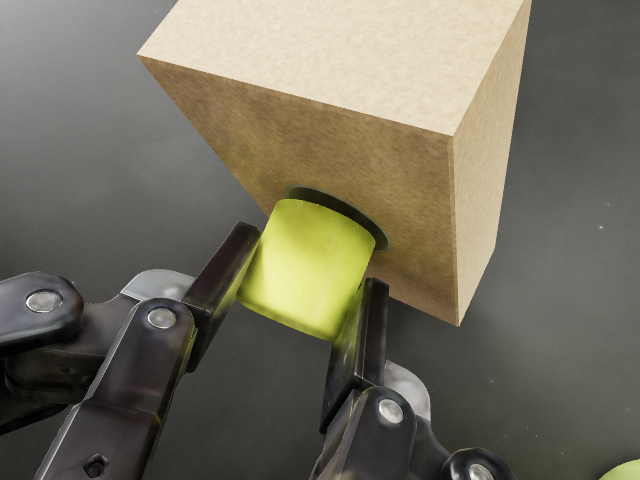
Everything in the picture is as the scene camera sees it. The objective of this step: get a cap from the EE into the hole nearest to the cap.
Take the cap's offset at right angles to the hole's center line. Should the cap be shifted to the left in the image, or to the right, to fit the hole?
It should be shifted to the right.
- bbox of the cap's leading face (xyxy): [276, 198, 375, 248]
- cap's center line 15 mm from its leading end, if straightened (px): (299,269)
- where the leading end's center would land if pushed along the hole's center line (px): (329,218)
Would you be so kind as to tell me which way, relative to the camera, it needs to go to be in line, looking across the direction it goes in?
Toward the camera
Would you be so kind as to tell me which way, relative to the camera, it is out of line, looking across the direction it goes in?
Away from the camera
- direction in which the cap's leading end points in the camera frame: [0.38, -0.89, 0.25]
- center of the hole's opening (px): (337,220)
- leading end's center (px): (325,225)
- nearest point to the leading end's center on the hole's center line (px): (333,227)
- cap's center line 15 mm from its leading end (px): (305,272)
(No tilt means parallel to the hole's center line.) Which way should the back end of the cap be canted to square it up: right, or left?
It should be canted left.
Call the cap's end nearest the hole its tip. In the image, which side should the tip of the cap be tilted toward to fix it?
Right
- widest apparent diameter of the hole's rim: 112 px
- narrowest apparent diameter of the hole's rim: 35 px
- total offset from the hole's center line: 3.3 mm
